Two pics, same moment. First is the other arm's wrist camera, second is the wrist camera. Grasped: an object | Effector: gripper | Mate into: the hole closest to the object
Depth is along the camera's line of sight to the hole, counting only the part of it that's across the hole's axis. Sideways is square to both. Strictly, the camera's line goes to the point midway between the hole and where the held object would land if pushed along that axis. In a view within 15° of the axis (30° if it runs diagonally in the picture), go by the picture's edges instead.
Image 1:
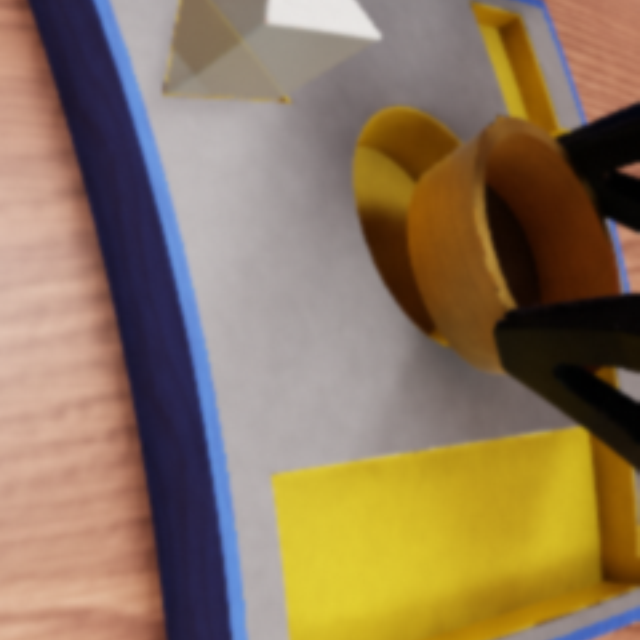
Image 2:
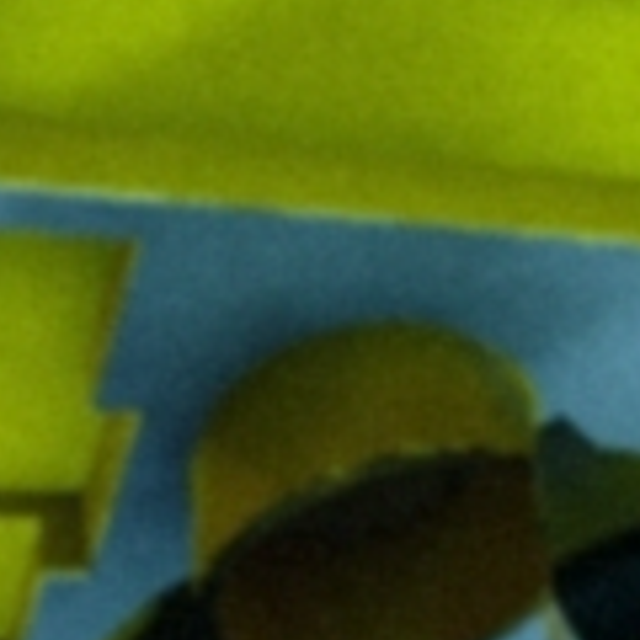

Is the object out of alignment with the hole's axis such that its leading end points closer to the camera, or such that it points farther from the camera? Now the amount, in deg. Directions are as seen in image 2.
closer, 1.3 degrees
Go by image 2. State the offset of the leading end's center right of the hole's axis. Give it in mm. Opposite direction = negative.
-0.9
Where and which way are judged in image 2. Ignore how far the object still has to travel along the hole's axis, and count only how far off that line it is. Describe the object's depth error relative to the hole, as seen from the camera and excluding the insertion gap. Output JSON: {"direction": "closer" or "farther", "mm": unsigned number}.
{"direction": "closer", "mm": 12.6}
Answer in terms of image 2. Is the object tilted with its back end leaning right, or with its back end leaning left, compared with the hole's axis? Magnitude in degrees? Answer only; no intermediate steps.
right, 0.5 degrees
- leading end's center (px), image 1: (475, 268)
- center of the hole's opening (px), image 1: (440, 225)
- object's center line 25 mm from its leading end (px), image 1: (550, 245)
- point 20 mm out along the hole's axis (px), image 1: (499, 205)
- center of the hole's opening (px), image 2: (369, 459)
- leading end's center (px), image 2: (356, 429)
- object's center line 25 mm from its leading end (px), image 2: (394, 573)
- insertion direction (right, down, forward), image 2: [-0.21, -0.55, 0.81]
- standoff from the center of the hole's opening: 3.1 mm
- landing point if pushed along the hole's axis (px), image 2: (352, 413)
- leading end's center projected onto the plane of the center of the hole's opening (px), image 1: (466, 270)
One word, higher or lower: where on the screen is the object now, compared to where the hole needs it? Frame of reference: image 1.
lower
